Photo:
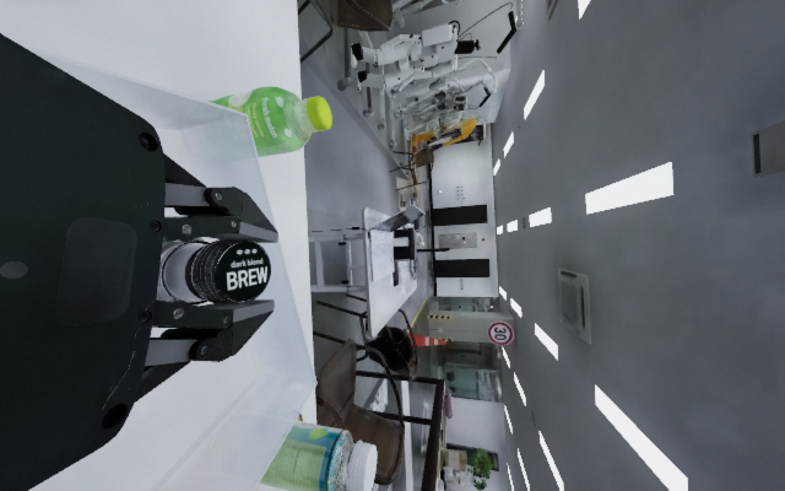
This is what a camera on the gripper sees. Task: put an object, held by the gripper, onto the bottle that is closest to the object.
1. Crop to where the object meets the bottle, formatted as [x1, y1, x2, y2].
[160, 210, 290, 340]
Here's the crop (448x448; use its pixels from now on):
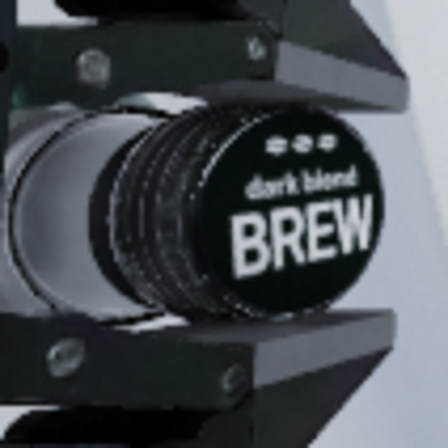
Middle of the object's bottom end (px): (225, 210)
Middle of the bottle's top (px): (194, 213)
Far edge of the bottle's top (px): (279, 211)
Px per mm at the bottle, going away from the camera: 5.6
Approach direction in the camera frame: [-0.97, 0.04, 0.25]
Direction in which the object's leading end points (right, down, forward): [-0.95, 0.04, 0.31]
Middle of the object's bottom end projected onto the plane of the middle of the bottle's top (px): (206, 210)
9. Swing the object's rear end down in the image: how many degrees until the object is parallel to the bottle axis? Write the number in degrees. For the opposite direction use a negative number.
-1
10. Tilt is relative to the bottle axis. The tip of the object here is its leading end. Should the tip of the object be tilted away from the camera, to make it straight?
No
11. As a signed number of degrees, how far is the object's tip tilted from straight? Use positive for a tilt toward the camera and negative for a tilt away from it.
-3°
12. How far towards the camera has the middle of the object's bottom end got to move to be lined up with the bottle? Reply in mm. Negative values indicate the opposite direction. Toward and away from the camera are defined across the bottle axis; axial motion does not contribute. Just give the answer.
2
